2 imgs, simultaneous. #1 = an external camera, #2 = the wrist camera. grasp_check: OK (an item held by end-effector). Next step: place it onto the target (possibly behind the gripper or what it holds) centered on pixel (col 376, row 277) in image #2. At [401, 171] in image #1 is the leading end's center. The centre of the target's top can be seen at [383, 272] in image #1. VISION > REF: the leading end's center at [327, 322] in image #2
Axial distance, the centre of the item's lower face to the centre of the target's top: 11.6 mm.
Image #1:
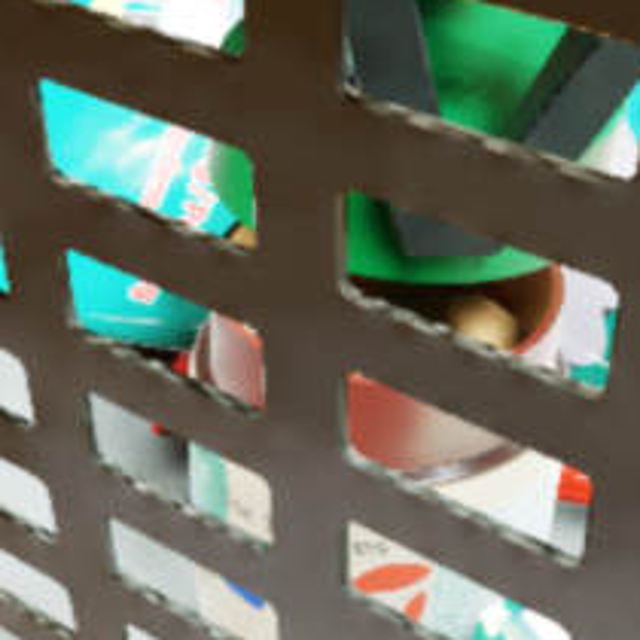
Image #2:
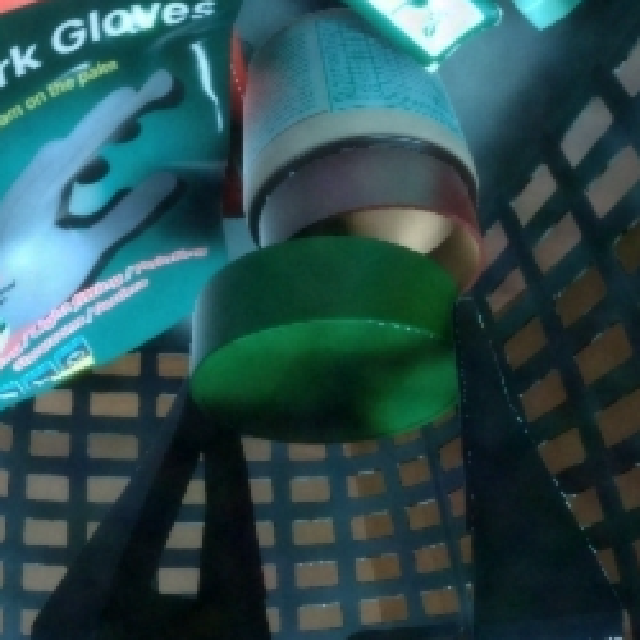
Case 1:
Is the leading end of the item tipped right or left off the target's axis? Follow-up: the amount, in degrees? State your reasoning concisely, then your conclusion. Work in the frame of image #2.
Leading end at [327, 322]
20 mm back along its center line: [331, 394]
If it were straight, that would be at [336, 396]
The difference has a component of 4.3 px left
At about 4.24 px/mm, that's 4.3 / 4.24 = 1.0 mm
Its rear end leans asin(1.0 / 20) = 3° that way, so its leading end points right
=> 3° right

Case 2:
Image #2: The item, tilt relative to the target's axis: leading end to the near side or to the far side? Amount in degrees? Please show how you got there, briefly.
Leading end at [327, 322]
20 mm back along its center line: [331, 394]
If it were straight, that would be at [336, 396]
The difference has a component of 2.0 px to the near side
At about 1.57 px/mm, that's 2.0 / 1.57 = 1.3 mm
Its rear end leans asin(1.3 / 20) = 4° that way, so its leading end points to the far side
=> 4° to the far side

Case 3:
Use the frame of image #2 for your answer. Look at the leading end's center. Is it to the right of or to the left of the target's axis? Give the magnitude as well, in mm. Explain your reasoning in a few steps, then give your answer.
Leading end at [327, 322], target at [376, 277]
Gap along the axis ≈ 11.6 mm
Pushed straight on, it lands at [323, 283]
Its miss has a component of 53.1 px left
Scale that way ≈ 3.83 px/mm
Offset = 53.1 / 3.83 = 13.9 mm
=> 13.9 mm left
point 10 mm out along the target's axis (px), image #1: [386, 224]
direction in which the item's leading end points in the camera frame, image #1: [0.01, 0.81, 0.59]
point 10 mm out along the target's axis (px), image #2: [381, 310]
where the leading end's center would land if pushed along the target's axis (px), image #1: [397, 226]
